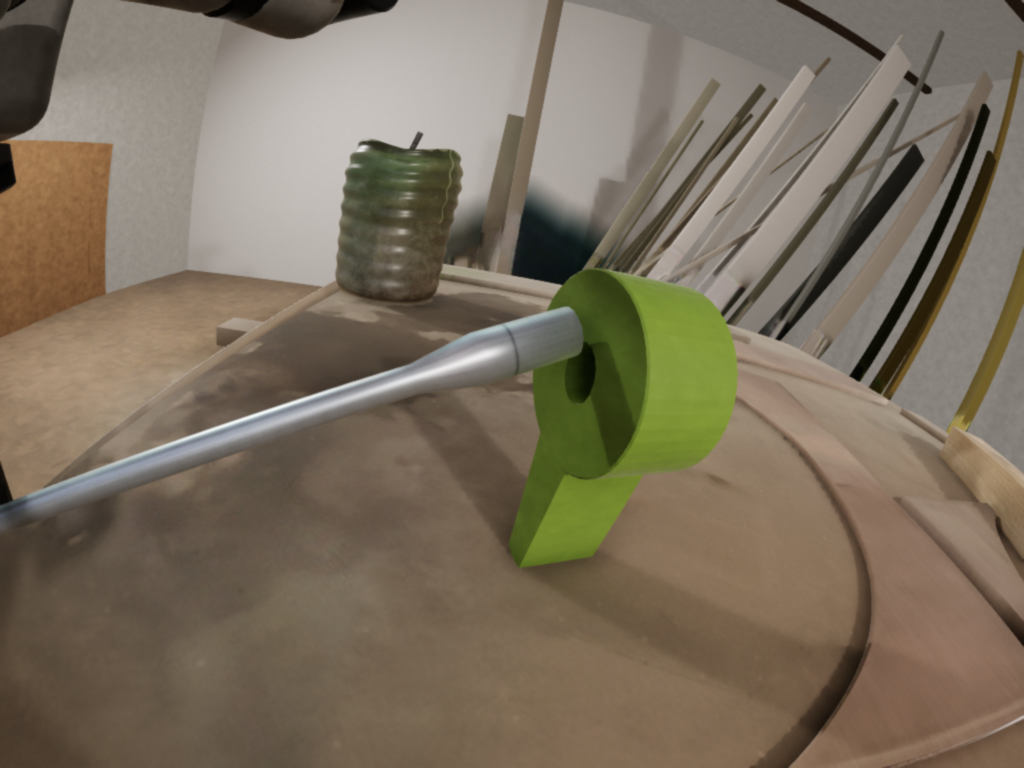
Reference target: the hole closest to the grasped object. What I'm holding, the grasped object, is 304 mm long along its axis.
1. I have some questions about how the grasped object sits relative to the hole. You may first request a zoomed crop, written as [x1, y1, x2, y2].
[420, 190, 640, 410]
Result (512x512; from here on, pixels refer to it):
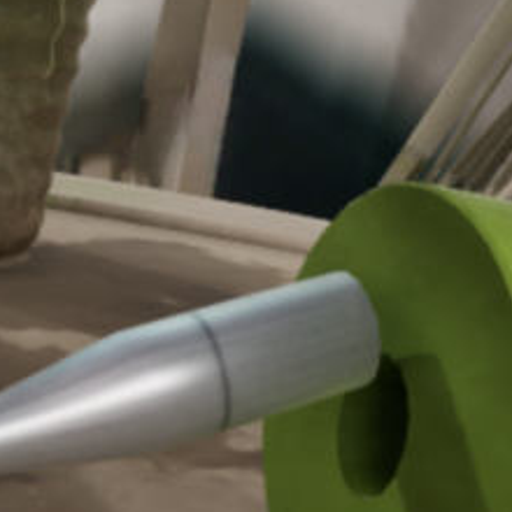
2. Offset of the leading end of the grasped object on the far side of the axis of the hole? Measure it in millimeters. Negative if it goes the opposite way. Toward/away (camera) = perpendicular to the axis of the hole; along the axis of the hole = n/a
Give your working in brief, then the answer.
Leading end at [352, 328], hole at [371, 426]
Gap along the axis ≈ 5.0 mm
Pushed straight in, it lands at [385, 331]
Its miss has a component of 7.0 px towards the camera
Scale that way ≈ 4.16 px/mm
Offset = 7.0 / 4.16 = 1.7 mm
Answer: -1.7
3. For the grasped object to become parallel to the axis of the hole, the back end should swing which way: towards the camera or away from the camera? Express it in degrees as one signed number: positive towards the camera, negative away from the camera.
+1
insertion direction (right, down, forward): [0.91, 0.04, 0.41]
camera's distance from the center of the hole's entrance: 14.2 cm
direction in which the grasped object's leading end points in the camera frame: [0.89, -0.32, 0.34]
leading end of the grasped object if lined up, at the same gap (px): [337, 424]
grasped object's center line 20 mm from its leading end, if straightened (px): [206, 313]
